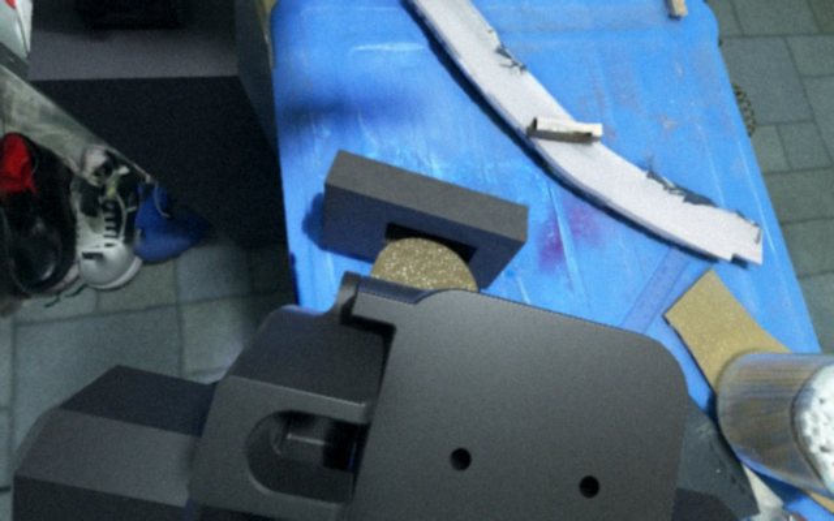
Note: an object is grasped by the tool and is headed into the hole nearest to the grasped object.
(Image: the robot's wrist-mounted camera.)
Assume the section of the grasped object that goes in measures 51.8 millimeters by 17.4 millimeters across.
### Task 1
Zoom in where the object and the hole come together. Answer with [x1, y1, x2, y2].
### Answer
[320, 150, 500, 330]
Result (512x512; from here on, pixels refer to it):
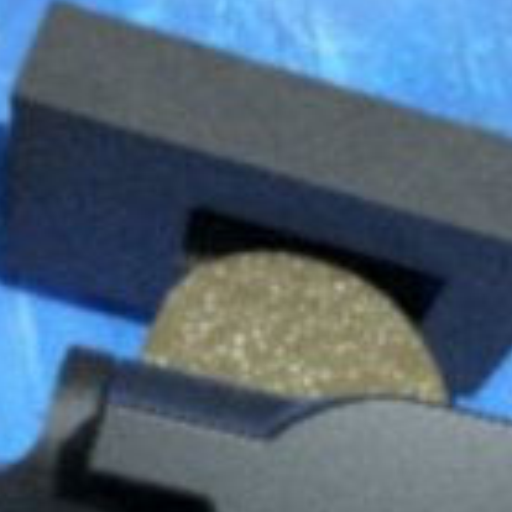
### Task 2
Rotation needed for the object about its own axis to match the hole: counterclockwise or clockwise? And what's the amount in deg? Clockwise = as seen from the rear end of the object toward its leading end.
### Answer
clockwise, 0.1°
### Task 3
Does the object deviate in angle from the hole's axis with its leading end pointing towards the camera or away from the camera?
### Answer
away
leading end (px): (306, 281)
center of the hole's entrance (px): (309, 271)
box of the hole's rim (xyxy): [175, 203, 450, 332]
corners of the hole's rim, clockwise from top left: (191, 203), (450, 279), (415, 332), (175, 263)
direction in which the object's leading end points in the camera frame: [0.17, -0.78, 0.60]
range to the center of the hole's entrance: 24.2 cm
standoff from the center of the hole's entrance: 4 mm
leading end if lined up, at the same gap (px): (306, 285)
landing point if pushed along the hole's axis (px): (309, 267)
